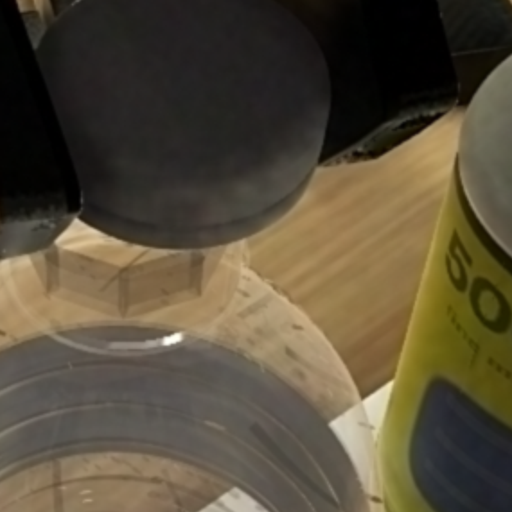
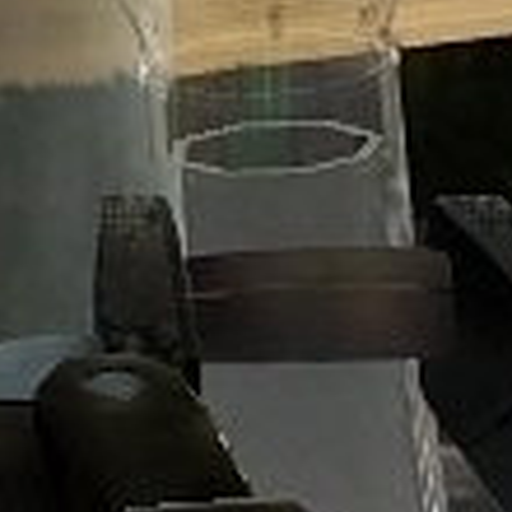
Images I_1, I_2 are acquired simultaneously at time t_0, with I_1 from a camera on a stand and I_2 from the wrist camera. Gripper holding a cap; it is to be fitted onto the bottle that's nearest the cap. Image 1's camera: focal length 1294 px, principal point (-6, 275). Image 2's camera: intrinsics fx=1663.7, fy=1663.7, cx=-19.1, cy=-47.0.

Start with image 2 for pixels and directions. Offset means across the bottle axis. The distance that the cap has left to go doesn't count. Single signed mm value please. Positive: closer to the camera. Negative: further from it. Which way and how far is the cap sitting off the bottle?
-3.9
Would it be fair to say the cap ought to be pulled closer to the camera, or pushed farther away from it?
pulled
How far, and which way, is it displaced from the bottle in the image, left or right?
2.4 mm right
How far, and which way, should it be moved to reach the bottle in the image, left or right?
2.4 mm left
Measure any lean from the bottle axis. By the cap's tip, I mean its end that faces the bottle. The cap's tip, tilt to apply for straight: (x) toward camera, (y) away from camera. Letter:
y
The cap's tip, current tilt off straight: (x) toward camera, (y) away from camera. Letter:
x
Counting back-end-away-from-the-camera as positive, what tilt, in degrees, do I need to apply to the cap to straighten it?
-6 degrees
